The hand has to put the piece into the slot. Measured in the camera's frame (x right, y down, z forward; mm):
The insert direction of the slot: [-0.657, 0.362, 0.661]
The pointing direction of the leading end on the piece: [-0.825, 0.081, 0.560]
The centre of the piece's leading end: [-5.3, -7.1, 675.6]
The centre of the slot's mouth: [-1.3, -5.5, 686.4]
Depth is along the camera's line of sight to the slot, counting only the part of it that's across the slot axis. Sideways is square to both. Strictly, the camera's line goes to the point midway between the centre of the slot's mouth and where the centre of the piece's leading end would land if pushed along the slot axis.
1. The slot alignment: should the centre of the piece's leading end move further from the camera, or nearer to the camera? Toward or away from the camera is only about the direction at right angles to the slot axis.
Further
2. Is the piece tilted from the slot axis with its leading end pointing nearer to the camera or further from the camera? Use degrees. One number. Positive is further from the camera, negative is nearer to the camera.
-5
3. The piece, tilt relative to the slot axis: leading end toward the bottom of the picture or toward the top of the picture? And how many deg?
Up, 19°
